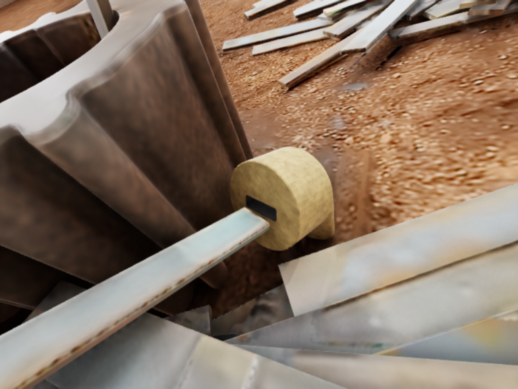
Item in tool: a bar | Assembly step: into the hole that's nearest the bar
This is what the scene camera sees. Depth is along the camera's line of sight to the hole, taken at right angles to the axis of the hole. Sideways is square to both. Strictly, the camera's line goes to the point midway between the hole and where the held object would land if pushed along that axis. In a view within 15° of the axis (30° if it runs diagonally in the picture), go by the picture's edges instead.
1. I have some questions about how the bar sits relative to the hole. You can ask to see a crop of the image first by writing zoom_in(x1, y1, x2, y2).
zoom_in(170, 120, 340, 290)
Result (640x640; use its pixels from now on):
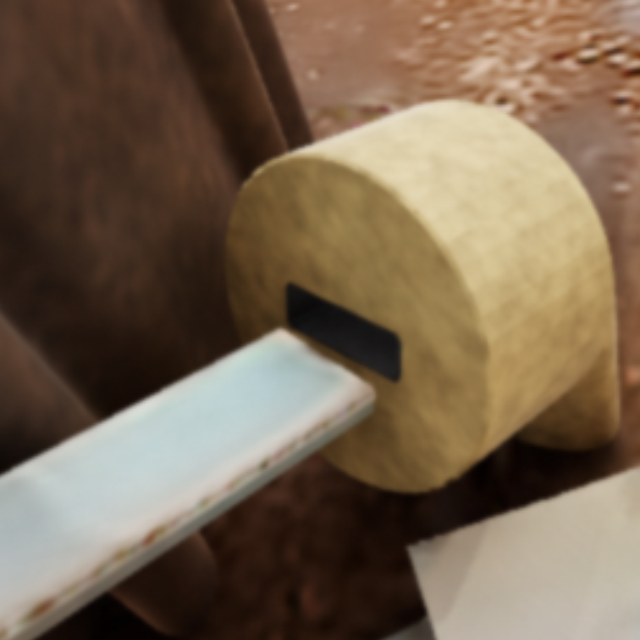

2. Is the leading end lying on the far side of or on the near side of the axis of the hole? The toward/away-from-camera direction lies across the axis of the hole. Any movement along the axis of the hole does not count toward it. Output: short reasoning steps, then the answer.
Leading end at (323, 369), hole at (340, 330)
Gap along the axis ≈ 9.2 mm
Pushed straight in, it lands at (365, 344)
Its miss has a component of 14.9 px to the near side
Scale that way ≈ 3.99 px/mm
Offset = 14.9 / 3.99 = 3.7 mm
=> near side

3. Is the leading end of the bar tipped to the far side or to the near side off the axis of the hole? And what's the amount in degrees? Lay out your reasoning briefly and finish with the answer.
If it were straight, the bar would be seen about 54° from end-on
It's seen about 53° from end-on
Its tail end leans 54 - 53 = 1° to the near side, so its leading end points to the far side
=> far side, 1°

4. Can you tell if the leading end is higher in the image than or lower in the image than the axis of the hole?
lower

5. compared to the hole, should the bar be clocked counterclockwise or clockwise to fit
counterclockwise

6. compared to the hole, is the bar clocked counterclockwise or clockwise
clockwise
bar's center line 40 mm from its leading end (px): (93, 506)
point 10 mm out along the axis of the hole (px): (294, 356)
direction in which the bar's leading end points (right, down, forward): [0.68, -0.34, 0.65]
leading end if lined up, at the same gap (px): (298, 354)
